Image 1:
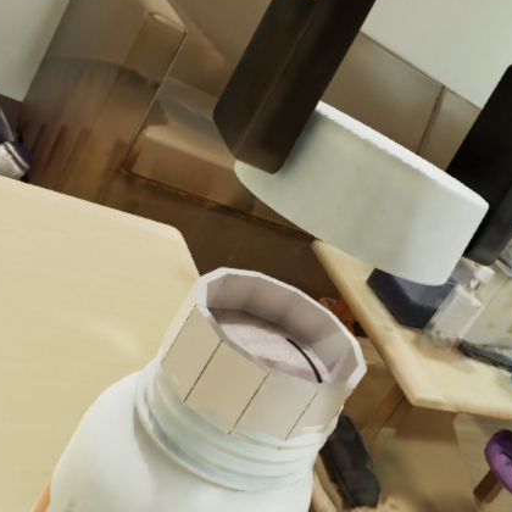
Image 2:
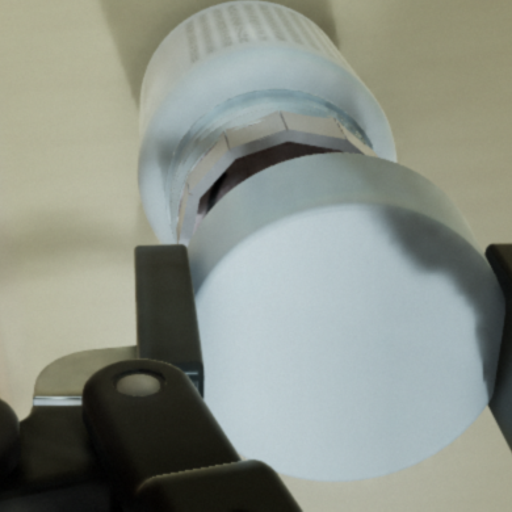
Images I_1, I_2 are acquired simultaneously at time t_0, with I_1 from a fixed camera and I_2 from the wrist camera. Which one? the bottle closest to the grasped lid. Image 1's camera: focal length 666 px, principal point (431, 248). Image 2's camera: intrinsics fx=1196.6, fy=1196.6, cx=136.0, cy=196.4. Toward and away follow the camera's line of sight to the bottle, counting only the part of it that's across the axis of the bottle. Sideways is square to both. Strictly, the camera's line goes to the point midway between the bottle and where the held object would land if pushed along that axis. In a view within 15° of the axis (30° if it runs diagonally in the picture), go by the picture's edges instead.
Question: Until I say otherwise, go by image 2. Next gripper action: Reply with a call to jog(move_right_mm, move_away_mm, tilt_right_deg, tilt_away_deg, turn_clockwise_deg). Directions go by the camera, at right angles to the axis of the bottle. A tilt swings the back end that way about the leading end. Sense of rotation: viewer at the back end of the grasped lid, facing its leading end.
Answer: jog(-2.5, 0.6, 2, -6, 0)
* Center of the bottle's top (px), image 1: (284, 325)
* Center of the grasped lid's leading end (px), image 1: (343, 222)
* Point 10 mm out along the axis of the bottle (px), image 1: (310, 286)
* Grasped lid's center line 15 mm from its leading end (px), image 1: (382, 153)
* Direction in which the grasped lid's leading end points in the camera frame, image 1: [-0.50, 0.85, 0.16]
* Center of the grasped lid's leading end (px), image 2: (328, 290)
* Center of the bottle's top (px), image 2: (293, 239)
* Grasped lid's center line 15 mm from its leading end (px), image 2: (343, 345)
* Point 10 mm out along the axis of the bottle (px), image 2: (300, 261)
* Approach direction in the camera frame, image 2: [0.01, -0.32, 0.95]
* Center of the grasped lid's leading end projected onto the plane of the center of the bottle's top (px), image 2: (306, 231)
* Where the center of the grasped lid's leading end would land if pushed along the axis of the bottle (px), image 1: (277, 327)
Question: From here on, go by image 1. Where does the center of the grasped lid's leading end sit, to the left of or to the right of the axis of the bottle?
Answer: Left
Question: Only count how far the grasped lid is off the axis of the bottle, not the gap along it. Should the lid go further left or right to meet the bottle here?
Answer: right
